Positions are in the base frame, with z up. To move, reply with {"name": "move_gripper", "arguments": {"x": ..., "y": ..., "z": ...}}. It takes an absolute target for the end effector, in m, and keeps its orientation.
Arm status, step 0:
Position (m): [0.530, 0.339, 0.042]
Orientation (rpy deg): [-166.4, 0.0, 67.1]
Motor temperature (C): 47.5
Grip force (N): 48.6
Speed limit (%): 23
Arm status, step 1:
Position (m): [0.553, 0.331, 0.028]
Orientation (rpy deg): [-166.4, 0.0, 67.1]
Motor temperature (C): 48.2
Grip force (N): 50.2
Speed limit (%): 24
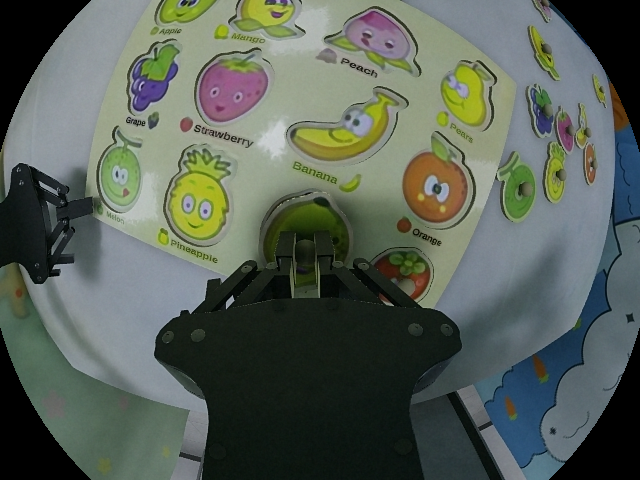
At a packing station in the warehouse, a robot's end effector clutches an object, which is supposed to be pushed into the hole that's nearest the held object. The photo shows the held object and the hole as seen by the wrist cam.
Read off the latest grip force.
50.2 N
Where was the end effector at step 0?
[0.530, 0.339, 0.042]
